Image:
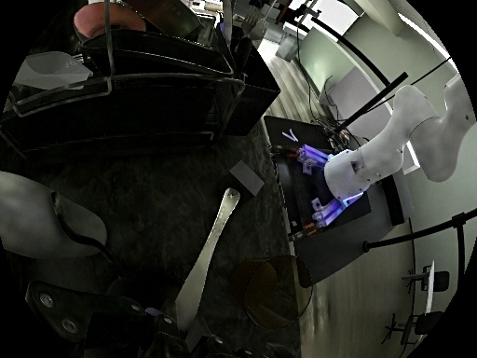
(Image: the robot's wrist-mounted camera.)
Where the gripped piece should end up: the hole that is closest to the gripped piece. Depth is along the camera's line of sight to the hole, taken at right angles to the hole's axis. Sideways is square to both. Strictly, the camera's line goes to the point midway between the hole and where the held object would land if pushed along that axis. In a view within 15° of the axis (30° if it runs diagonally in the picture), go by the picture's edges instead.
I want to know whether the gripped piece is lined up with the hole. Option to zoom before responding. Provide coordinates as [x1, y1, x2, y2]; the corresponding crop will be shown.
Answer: [160, 150, 260, 250]
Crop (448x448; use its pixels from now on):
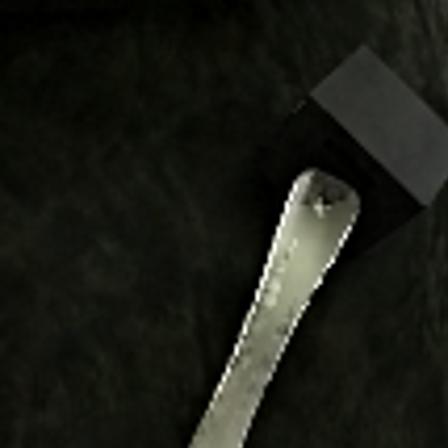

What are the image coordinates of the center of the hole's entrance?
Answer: (349, 164)

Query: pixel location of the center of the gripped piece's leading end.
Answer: (333, 179)

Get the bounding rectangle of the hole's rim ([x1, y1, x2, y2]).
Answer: [324, 139, 375, 189]

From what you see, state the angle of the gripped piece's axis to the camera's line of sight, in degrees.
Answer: 37°

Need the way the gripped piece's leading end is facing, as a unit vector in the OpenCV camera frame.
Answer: [0.22, -0.50, 0.84]

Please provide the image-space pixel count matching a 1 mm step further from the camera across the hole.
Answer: 2.1

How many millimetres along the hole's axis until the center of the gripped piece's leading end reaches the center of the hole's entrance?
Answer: 13 mm

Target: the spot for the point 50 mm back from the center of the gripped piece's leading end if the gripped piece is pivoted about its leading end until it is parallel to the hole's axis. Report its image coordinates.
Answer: (243, 281)

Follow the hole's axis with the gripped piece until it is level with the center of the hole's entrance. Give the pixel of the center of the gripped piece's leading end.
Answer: (352, 158)

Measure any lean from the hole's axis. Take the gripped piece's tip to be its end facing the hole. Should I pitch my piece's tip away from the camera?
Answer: No.

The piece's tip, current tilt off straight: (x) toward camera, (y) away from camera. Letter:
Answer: y

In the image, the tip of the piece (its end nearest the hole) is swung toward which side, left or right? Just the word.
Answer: left

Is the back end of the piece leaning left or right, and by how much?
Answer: Right, 11°

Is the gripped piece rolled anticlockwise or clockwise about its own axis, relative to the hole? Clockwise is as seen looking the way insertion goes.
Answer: Anticlockwise

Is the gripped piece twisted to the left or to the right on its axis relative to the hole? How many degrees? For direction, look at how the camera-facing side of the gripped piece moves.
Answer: Left, 11°
